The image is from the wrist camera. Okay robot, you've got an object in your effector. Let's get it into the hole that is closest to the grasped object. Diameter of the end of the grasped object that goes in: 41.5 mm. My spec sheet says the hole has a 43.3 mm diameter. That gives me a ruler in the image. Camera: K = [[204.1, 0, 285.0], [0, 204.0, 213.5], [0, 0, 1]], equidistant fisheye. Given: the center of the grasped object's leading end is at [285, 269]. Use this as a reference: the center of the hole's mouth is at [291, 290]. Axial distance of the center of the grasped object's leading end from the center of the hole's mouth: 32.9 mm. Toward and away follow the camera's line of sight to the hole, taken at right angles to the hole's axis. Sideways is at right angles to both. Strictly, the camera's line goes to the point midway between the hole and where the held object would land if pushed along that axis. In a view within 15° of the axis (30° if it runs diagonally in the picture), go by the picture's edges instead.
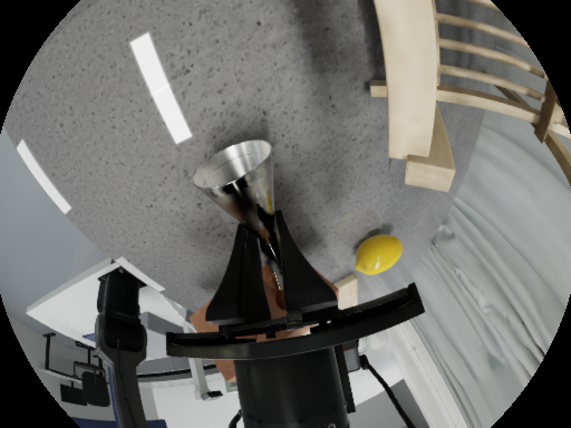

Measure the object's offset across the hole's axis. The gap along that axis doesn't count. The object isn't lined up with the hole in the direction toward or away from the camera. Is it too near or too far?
Too far
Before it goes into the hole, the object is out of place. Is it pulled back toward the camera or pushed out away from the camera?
Pushed out
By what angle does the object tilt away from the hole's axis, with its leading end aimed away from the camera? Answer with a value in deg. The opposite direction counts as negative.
-5
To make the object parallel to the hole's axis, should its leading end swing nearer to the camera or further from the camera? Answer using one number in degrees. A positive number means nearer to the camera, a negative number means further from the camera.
-5
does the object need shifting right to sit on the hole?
no
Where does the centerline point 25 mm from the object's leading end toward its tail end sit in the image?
[277, 254]
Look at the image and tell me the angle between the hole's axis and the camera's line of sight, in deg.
23
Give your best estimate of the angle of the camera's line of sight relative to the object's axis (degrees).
34
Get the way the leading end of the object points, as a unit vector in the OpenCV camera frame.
[0.26, 0.70, 0.67]
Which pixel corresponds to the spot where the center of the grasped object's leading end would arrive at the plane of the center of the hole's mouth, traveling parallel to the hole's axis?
[292, 282]
